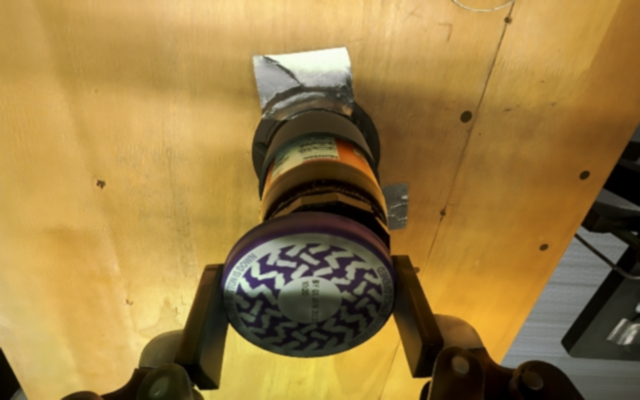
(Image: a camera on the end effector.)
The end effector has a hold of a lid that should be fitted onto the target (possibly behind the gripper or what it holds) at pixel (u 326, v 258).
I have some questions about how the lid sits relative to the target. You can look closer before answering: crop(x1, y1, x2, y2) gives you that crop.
crop(160, 110, 450, 400)
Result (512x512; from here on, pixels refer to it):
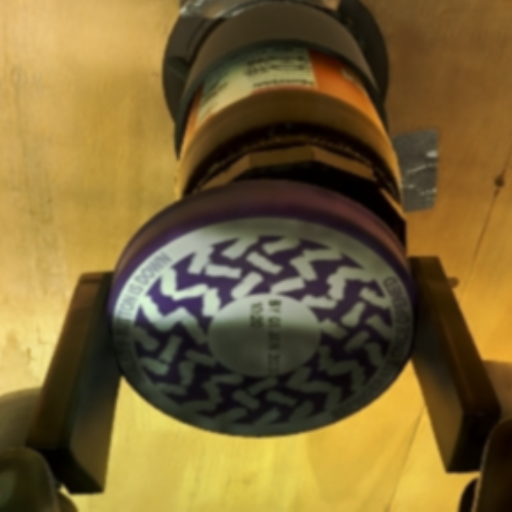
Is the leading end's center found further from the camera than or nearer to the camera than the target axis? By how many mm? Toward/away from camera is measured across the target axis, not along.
nearer, 4.7 mm
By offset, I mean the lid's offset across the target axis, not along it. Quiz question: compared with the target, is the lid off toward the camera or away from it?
Toward it
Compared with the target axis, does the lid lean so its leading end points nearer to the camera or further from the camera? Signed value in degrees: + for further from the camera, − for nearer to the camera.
-1.0
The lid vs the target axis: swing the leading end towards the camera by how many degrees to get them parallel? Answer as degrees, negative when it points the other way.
-1.0
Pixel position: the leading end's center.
(264, 307)
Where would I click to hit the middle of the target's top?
(294, 261)
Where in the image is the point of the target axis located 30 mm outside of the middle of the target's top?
(303, 349)
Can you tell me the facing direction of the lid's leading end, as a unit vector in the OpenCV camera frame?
[-0.04, -0.48, 0.88]
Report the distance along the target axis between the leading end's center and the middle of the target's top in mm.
21.5 mm
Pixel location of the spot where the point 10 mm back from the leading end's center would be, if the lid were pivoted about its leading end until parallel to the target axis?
(264, 341)
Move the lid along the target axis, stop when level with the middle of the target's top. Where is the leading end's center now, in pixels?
(262, 248)
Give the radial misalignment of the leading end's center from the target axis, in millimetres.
9.4 mm
